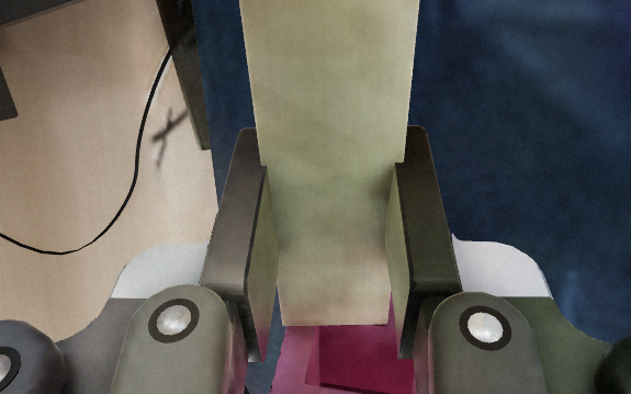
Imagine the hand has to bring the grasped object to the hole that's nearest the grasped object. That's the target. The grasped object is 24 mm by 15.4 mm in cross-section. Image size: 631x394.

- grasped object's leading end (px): (334, 298)
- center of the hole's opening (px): (366, 357)
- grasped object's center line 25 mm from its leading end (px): (333, 223)
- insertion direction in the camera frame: [0.00, 0.75, 0.66]
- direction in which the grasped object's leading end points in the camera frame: [0.02, 0.78, 0.63]
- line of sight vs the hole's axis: 28 degrees
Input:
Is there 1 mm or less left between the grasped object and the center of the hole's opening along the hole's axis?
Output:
yes
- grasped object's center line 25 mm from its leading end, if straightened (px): (334, 227)
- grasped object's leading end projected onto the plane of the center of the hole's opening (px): (334, 299)
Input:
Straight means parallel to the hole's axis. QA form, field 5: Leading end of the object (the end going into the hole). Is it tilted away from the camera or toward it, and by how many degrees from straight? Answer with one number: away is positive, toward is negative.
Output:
-3°
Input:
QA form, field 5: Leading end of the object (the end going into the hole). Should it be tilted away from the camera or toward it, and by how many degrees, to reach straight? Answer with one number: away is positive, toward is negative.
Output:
3°
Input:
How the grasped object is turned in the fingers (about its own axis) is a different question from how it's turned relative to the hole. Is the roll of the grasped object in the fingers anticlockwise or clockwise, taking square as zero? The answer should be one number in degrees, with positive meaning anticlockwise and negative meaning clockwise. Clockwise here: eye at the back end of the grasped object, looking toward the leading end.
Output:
+2
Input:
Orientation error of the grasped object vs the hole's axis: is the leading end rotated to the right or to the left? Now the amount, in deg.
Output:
right, 1 degree
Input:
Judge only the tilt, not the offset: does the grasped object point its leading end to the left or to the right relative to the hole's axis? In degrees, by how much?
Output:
right, 1 degree
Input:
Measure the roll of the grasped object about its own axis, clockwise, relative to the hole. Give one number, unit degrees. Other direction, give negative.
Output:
-10
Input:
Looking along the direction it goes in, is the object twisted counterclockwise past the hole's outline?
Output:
Yes.
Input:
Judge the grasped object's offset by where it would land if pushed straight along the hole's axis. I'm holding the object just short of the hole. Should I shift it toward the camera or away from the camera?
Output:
I should shift it toward the camera.
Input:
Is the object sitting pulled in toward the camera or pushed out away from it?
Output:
Pushed out away from the camera, 14.2 mm.
